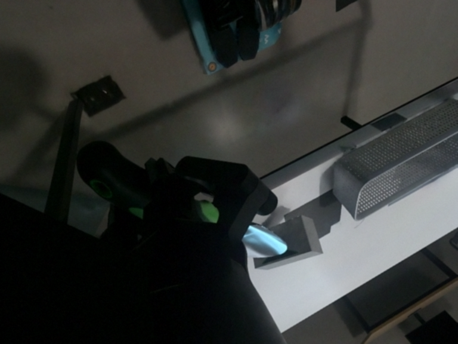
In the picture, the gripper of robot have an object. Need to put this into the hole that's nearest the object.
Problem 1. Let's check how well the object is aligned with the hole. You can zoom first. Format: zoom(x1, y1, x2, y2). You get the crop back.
zoom(140, 160, 320, 340)
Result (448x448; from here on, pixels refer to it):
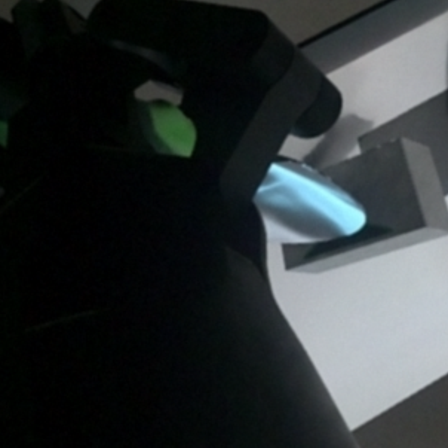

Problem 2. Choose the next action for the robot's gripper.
Swing the object's tail end 9 degrees toward the bottom of the picture and 10 degrees away from the viewer, pivoting on its leading end. Move the object 2 mm away from the viewer. Then guide it straight in.
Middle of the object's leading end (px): [339, 236]
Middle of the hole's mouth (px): [344, 237]
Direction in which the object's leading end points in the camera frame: [0.54, 0.46, 0.71]
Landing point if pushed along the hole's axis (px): [347, 237]
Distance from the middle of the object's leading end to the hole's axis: 2 mm
